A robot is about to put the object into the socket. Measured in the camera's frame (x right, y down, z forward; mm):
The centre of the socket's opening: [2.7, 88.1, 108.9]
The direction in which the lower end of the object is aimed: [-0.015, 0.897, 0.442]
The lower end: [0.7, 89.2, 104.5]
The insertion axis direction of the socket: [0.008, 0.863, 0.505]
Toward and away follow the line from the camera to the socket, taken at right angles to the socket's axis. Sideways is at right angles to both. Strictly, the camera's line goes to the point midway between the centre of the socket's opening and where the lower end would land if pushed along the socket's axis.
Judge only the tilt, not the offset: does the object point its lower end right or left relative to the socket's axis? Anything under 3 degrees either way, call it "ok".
ok
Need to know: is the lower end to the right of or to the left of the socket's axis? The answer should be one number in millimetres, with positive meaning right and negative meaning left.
-2
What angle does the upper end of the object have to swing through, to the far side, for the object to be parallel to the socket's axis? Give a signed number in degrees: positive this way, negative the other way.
-4
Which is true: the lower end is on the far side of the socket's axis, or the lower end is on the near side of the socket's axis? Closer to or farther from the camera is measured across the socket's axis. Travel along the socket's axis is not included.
near side
